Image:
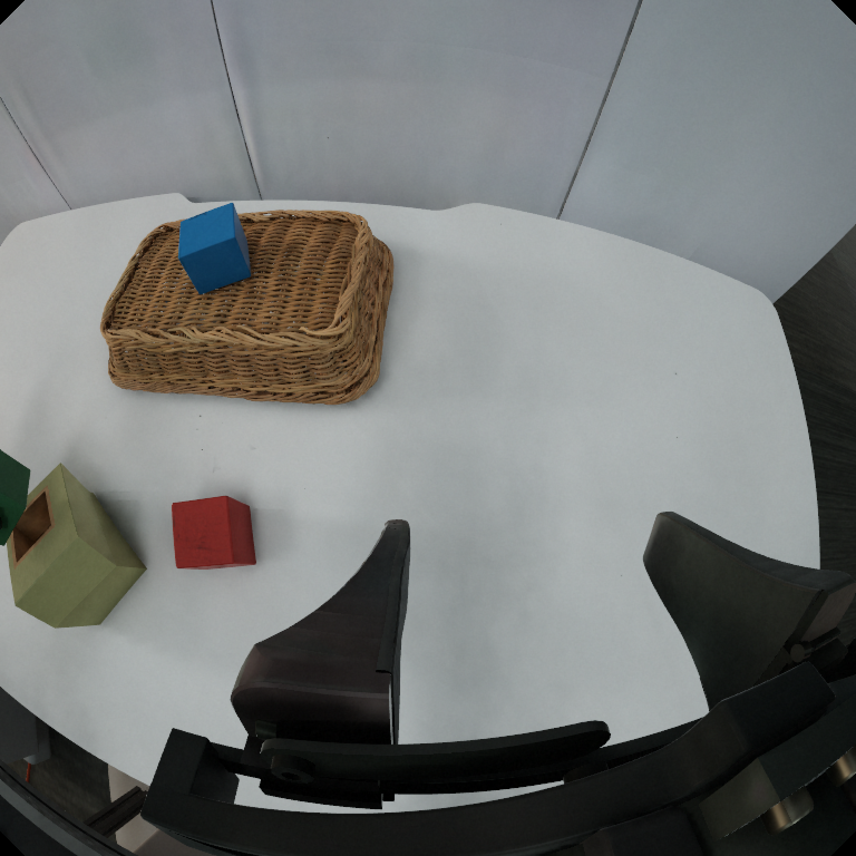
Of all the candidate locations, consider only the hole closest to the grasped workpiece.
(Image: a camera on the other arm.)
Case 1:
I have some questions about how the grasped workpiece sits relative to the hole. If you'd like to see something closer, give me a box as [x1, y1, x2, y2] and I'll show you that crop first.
[0, 430, 170, 600]
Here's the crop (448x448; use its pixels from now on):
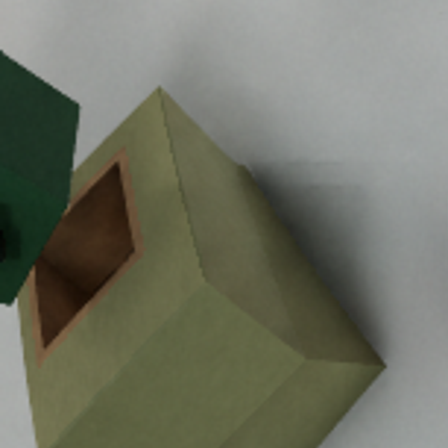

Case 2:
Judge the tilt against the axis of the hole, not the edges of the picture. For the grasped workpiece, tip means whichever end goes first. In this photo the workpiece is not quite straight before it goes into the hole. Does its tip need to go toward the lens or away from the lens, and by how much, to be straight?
Away from the lens, 11°

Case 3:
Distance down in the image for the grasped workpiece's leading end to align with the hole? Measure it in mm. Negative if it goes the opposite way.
4

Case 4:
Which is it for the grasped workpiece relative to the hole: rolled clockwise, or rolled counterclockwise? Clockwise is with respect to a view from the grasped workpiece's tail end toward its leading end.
clockwise

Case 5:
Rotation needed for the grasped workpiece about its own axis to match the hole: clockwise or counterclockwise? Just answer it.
counterclockwise

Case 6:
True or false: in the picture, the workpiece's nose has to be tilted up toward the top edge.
False

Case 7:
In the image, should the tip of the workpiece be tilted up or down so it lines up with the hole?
down
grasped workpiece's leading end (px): (44, 204)
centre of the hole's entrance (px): (79, 251)
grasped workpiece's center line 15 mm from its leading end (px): (7, 182)
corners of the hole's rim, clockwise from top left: (118, 159), (135, 252), (43, 351), (32, 250)
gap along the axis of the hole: 21 mm
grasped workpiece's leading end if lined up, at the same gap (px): (37, 215)
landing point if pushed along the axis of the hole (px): (86, 241)
